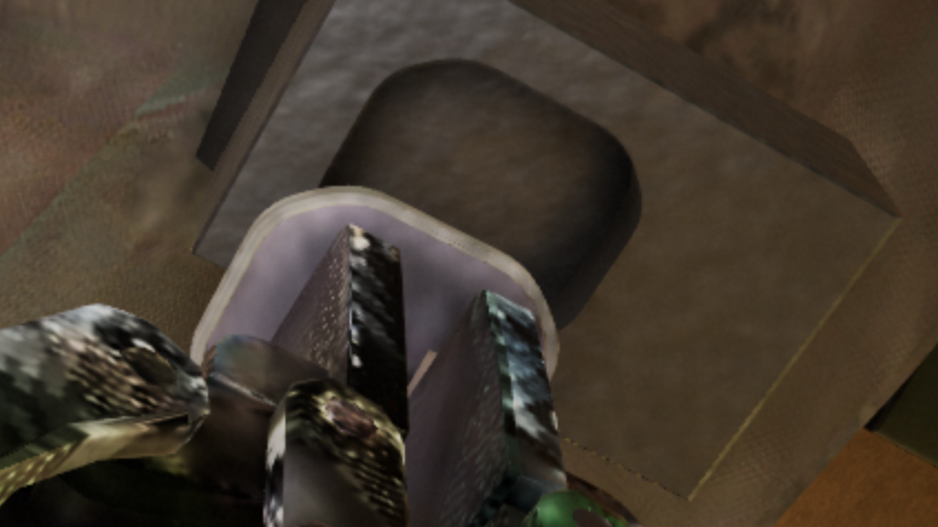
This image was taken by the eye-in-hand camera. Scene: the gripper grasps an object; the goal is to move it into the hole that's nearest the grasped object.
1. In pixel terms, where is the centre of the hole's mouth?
(478, 207)
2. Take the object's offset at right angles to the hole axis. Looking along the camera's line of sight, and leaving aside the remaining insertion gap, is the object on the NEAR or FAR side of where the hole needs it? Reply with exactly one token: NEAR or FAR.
FAR
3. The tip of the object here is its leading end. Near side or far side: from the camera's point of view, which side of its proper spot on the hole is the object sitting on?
Far side
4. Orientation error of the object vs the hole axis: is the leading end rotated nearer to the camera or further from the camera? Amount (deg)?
further, 5.4°
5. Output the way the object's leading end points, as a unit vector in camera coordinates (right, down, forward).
[-0.11, -0.33, 0.94]
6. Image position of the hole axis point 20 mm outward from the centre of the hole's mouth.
(485, 267)
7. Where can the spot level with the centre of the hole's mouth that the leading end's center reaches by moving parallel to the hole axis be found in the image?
(377, 221)
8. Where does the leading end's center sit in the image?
(374, 348)
